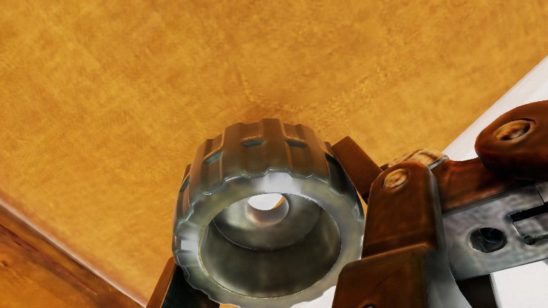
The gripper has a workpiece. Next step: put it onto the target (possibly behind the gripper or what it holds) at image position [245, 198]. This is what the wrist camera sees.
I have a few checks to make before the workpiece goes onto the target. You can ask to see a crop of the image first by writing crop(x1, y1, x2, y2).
crop(130, 28, 410, 308)
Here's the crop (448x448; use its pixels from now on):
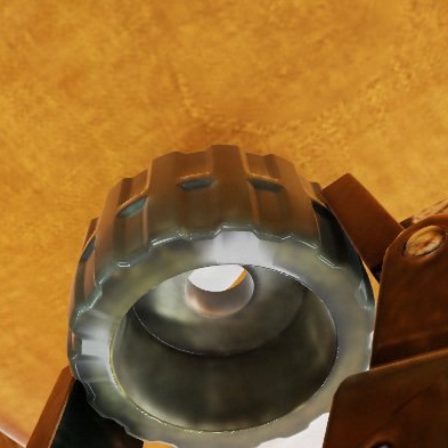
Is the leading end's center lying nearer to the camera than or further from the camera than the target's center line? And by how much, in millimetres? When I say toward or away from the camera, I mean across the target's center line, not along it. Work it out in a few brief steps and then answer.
Leading end at [216, 263], target at [184, 273]
Gap along the axis ≈ 0.8 mm
Pushed straight on, it lands at [216, 261]
Its miss has a component of 10.7 px nearer to the camera
Scale that way ≈ 3.51 px/mm
Offset = 10.7 / 3.51 = 3.0 mm
So: 3.0 mm nearer
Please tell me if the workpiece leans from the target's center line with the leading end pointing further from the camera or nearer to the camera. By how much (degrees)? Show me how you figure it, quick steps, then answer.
If it were straight, the workpiece would be seen about 34° from end-on
It's seen about 36° from end-on
Its rear end leans 36 - 34 = 2° further from the camera, so its leading end points nearer to the camera
So: 2° nearer
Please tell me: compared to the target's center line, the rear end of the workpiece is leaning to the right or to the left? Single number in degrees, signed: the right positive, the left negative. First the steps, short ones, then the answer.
Leading end at [216, 263]
20 mm back along its center line: [222, 321]
If it were straight, that would be at [221, 320]
The difference has a component of 1.5 px to the right
At about 5.0 px/mm, that's 1.5 / 5.0 = 0.3 mm
Its rear end leans asin(0.3 / 20) = 1° that way, so its leading end points to the left
So: 1
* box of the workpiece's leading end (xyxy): [84, 142, 343, 357]
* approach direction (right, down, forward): [-0.07, -0.46, 0.89]
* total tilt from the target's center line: 2°
